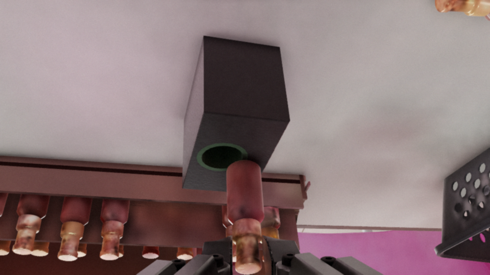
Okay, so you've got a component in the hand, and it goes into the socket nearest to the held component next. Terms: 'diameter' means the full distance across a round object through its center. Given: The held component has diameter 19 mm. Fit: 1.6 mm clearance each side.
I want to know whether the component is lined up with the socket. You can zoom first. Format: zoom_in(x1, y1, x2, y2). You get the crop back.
zoom_in(130, 75, 330, 275)
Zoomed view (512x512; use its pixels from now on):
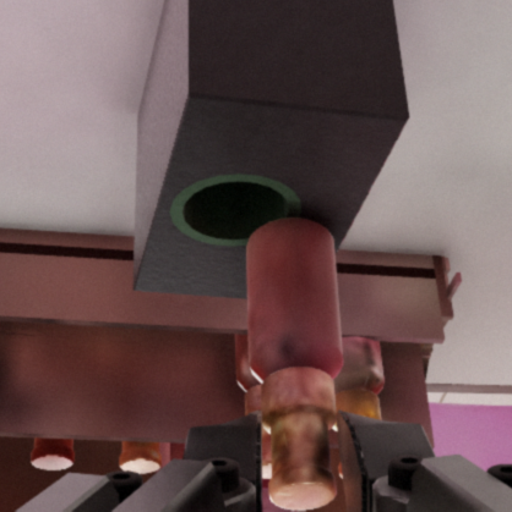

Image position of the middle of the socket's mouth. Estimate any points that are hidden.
[236, 211]

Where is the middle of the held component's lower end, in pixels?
[290, 239]

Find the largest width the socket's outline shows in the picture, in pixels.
105 px

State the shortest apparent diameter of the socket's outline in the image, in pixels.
57 px

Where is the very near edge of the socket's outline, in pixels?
[233, 181]

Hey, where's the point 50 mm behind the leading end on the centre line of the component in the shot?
[302, 457]

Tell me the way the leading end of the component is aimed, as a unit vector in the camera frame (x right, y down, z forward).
[-0.05, -0.78, 0.62]

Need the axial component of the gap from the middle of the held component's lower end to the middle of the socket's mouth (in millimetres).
2 mm

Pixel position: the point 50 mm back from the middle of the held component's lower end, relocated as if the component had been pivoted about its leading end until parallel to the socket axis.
[304, 463]

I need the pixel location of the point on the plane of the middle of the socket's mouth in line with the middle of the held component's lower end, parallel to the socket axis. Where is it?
[289, 232]

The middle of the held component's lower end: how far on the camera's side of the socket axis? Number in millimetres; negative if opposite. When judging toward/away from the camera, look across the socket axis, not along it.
-9

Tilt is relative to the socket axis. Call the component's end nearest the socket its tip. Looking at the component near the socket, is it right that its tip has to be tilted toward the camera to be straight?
Yes

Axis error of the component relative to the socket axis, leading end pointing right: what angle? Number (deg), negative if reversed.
+0.4
